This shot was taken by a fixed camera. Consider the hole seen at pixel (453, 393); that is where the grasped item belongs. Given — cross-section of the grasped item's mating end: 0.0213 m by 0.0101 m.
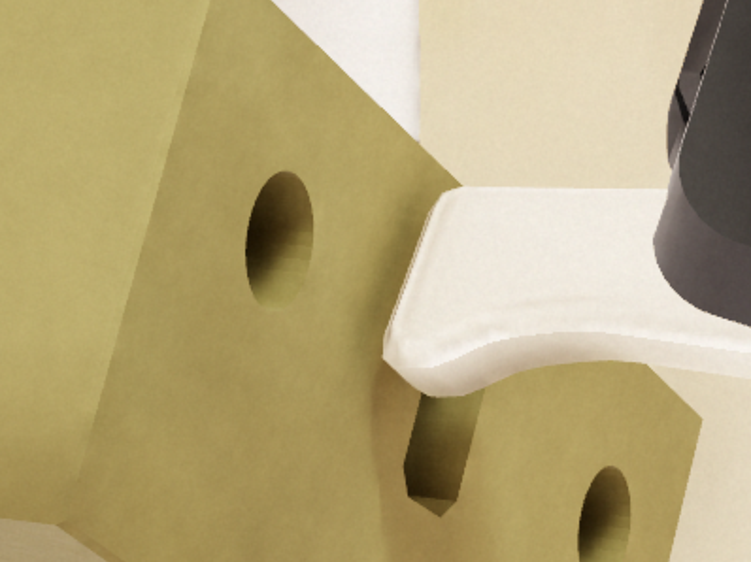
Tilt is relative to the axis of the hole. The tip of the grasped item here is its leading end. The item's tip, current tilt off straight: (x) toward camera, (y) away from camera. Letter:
y
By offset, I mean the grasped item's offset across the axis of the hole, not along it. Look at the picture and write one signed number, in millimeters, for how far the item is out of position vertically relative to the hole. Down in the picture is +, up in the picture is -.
-9.8 mm
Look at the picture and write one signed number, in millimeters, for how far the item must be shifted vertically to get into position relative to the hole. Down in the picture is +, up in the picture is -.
+9.8 mm
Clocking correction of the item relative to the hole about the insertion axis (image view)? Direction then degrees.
CCW 10 deg
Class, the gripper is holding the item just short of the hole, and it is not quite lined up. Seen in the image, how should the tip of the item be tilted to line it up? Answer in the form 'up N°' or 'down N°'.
up 3°
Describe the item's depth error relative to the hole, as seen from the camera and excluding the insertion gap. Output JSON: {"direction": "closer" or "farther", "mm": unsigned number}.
{"direction": "closer", "mm": 13.2}
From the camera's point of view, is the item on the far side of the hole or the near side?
The near side
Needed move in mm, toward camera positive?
-13.2 mm
